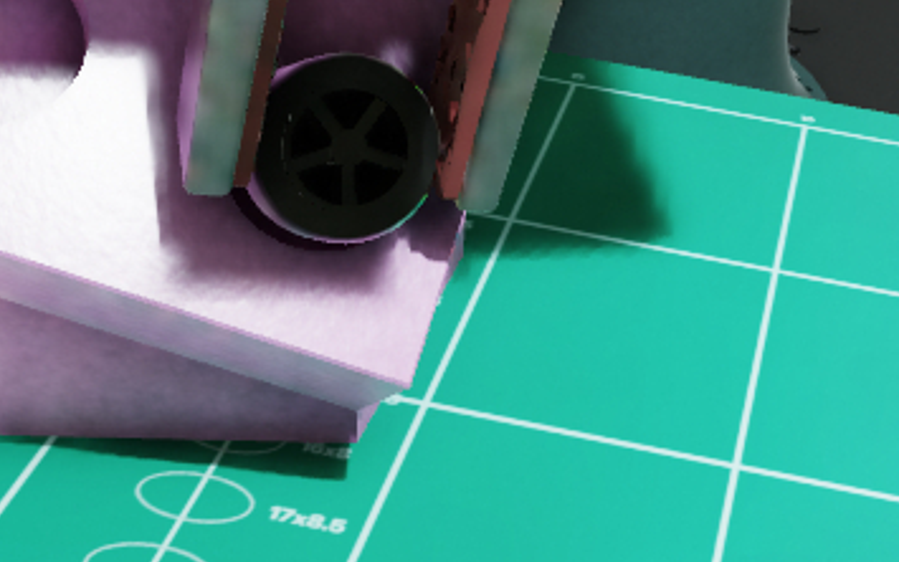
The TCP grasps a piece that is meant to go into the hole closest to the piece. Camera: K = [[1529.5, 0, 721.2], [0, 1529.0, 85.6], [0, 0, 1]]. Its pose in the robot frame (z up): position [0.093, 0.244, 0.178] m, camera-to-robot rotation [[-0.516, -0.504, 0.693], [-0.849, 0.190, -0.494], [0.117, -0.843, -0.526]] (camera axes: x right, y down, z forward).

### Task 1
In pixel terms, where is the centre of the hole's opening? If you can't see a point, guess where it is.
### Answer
[322, 155]

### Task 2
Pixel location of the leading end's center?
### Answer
[330, 147]

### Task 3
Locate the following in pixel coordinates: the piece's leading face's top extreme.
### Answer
[343, 57]

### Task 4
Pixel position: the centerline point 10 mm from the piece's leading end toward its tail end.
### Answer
[347, 147]

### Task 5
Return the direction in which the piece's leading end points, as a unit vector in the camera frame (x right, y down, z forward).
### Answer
[-0.44, 0.04, 0.90]

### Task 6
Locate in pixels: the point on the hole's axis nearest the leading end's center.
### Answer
[328, 148]

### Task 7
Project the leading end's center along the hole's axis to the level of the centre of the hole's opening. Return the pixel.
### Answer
[324, 154]

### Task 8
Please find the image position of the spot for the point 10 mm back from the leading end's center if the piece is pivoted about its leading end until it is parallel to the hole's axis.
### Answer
[347, 128]

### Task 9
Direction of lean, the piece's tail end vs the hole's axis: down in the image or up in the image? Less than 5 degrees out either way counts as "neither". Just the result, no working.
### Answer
down

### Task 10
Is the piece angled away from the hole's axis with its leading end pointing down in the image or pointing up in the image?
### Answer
up

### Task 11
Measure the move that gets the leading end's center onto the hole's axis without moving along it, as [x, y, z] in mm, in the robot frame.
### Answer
[0.0, 0.3, 0.0]

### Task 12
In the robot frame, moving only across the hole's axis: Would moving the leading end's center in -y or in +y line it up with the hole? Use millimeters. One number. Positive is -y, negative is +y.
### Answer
-0.3

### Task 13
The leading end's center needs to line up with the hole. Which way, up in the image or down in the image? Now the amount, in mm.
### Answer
0.1 mm down

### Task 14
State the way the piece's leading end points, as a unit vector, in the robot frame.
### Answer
[0.83, -0.06, -0.56]
